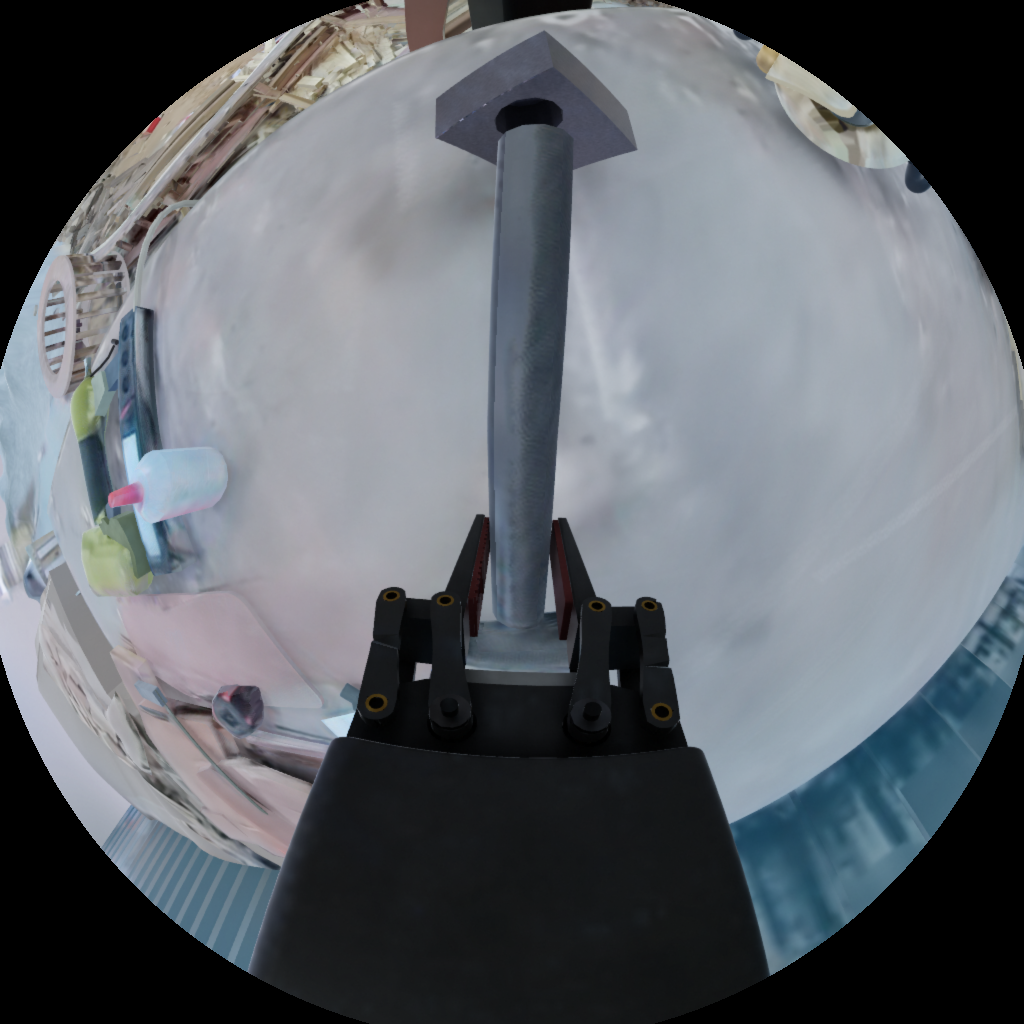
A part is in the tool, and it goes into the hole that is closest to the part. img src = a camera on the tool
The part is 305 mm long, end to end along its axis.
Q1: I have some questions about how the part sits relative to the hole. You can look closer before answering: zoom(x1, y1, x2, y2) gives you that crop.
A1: zoom(300, 10, 710, 420)
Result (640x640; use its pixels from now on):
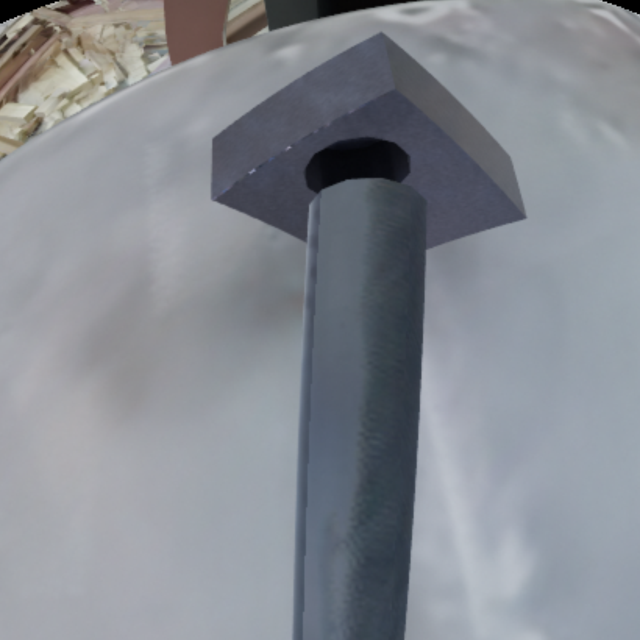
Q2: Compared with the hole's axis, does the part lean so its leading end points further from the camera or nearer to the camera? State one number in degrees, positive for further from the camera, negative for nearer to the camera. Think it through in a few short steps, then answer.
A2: Leading end at [368, 207]
50 mm back along its center line: [364, 337]
If it were straight, that would be at [381, 329]
The difference has a component of 7.9 px further from the camera
At about 1.47 px/mm, that's 7.9 / 1.47 = 5.4 mm
Its tail end leans asin(5.4 / 50) = 6° that way, so its leading end points nearer to the camera
Answer: -6
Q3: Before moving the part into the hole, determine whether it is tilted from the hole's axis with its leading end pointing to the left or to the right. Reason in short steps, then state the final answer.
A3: Leading end at [368, 207]
50 mm back along its center line: [364, 337]
If it were straight, that would be at [381, 329]
The difference has a component of 18.7 px to the left
At about 3.49 px/mm, that's 18.7 / 3.49 = 5.4 mm
Its tail end leans asin(5.4 / 50) = 6° that way, so its leading end points to the right
Answer: right
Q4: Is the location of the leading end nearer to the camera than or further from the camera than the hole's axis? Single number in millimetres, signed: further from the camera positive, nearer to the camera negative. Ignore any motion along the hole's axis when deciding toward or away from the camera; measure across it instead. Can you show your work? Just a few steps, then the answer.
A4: Leading end at [368, 207], hole at [356, 170]
Gap along the axis ≈ 37.3 mm
Pushed straight in, it lands at [358, 137]
Its miss has a component of 32.7 px nearer to the camera
Scale that way ≈ 1.71 px/mm
Offset = 32.7 / 1.71 = 19.1 mm
Answer: -19.1
